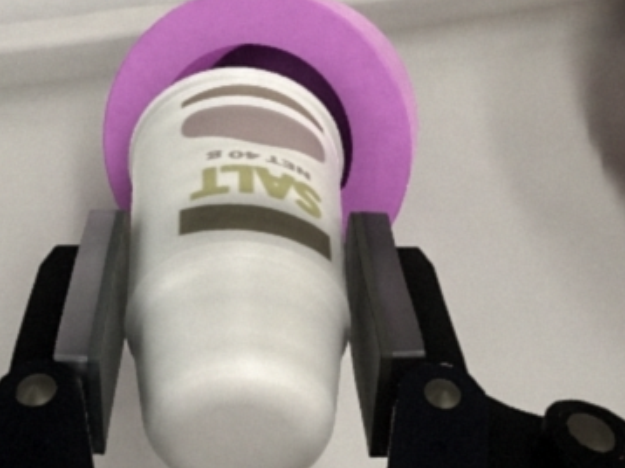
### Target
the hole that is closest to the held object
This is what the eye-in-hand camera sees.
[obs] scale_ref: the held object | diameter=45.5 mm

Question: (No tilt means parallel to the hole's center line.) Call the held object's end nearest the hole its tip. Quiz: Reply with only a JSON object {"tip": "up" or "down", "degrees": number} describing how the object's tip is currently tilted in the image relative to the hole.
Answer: {"tip": "up", "degrees": 24}
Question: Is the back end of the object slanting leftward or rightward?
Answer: It slants rightward.
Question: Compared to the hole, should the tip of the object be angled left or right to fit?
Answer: Right.
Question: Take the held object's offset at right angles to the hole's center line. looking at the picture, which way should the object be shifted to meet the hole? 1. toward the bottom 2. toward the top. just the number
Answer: 2
